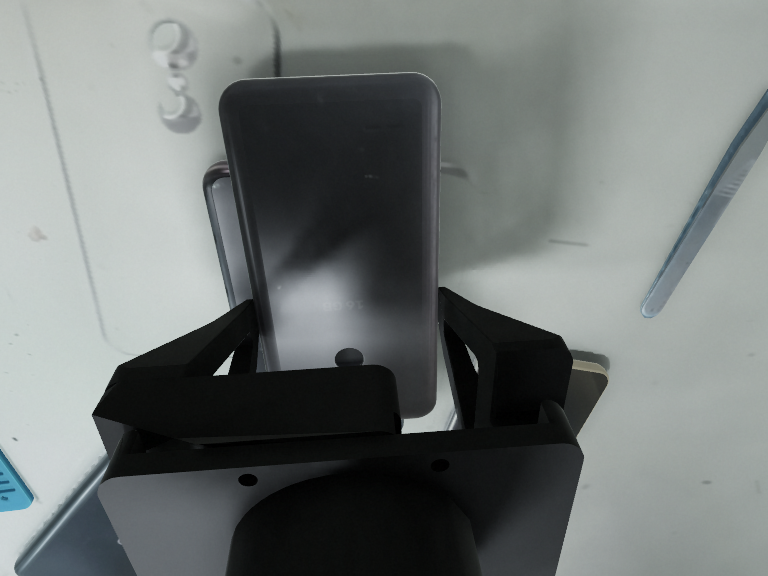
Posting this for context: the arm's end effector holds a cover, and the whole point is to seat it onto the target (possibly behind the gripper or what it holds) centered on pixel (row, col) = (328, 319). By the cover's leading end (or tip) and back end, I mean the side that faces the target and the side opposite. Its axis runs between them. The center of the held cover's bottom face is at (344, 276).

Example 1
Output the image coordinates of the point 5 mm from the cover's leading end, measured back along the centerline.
(345, 283)

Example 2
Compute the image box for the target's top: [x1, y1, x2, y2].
[197, 158, 403, 449]

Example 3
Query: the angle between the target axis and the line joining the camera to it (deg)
38

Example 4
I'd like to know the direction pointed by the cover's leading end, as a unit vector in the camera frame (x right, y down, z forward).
[-0.07, -0.50, 0.86]

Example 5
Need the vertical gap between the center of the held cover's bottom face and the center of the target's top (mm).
6.4

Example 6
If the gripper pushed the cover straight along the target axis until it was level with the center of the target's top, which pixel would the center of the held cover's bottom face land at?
(344, 267)

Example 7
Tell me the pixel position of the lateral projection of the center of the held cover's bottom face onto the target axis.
(319, 338)

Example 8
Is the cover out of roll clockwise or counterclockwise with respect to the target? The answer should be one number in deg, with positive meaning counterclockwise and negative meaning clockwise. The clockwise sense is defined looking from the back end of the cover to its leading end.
0

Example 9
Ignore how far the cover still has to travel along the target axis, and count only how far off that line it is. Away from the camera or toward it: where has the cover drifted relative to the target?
Toward it

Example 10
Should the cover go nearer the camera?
No

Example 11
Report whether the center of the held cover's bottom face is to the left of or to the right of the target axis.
right

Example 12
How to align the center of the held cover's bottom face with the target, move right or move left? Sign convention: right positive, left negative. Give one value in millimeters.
-10.2

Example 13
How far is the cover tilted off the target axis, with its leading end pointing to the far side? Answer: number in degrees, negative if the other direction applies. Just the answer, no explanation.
4

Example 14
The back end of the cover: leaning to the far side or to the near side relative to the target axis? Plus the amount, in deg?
4° to the near side

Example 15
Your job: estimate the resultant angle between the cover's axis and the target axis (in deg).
4
